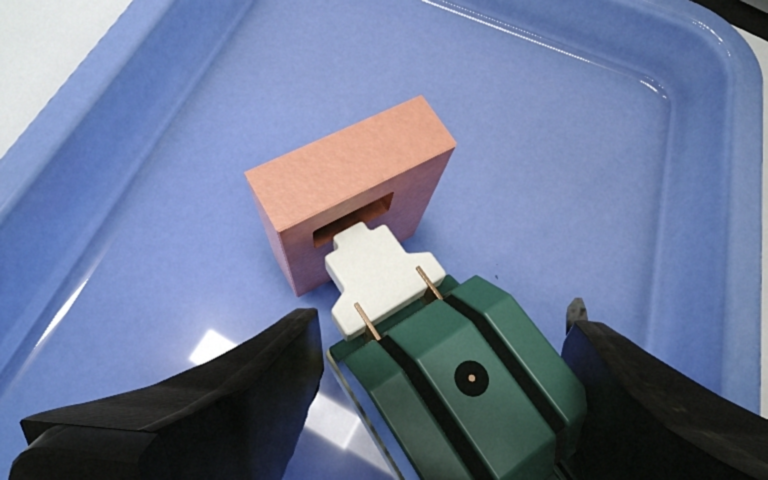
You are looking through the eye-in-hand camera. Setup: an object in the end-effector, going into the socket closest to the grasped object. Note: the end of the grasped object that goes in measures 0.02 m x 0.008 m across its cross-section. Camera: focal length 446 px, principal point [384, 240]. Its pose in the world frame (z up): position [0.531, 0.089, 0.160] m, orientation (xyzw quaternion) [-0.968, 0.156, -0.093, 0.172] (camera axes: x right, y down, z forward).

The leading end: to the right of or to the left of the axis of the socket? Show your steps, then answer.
Leading end at [347, 234], socket at [353, 220]
Gap along the axis ≈ 2.5 mm
Pushed straight in, it lands at [342, 227]
Its miss has a component of 12.5 px to the left
Scale that way ≈ 3.47 px/mm
Offset = 12.5 / 3.47 = 3.6 mm
Answer: Left
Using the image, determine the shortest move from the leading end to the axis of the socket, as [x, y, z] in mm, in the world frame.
[3.4, 0.7, 1.2]
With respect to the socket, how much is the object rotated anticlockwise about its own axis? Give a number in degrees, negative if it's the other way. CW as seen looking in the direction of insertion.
-2
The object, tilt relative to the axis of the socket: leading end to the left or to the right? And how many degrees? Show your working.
Leading end at [347, 234]
50 mm back along its center line: [451, 386]
If it were straight, that would be at [442, 392]
The difference has a component of 10.6 px to the right
At about 3.93 px/mm, that's 10.6 / 3.93 = 2.7 mm
Its back end leans asin(2.7 / 50) = 3° that way, so its leading end points to the left
Answer: 3 degrees left
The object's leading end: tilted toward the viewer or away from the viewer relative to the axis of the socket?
Away
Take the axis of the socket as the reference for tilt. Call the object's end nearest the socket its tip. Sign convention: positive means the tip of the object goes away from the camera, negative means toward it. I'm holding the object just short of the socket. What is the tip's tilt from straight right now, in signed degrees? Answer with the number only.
5
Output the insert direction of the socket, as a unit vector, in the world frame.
[-0.20, 0.98, 0.00]
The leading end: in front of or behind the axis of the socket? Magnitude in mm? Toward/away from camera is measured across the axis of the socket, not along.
0.3 mm behind
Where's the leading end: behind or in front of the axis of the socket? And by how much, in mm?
0.3 mm behind
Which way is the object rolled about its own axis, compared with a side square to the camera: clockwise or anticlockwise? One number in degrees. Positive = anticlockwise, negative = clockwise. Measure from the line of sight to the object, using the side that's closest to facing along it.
-16
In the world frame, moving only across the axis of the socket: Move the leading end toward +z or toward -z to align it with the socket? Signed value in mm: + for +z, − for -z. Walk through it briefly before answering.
Move to the right ≈ 3.6 mm, along [0.95, 0.19, 0.25]
Move away from the viewer ≈ -0.3 mm, along [0.24, 0.05, -0.97]
z: 3.6 × 0.25 + -0.3 × -0.97 = 1.2 mm
Answer: 1.2
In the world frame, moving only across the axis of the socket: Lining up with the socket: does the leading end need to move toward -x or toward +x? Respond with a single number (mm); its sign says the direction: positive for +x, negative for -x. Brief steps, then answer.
Move to the right ≈ 3.6 mm, along [0.95, 0.19, 0.25]
Move away from the viewer ≈ -0.3 mm, along [0.24, 0.05, -0.97]
x: 3.6 × 0.95 + -0.3 × 0.24 = 3.3 mm
Answer: 3.3
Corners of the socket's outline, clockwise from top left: [312, 231], [394, 190], [388, 211], [314, 248]
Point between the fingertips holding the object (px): [446, 339]
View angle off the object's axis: 68 degrees
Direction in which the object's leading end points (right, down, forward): [-0.55, -0.77, 0.32]
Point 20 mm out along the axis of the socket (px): [389, 278]
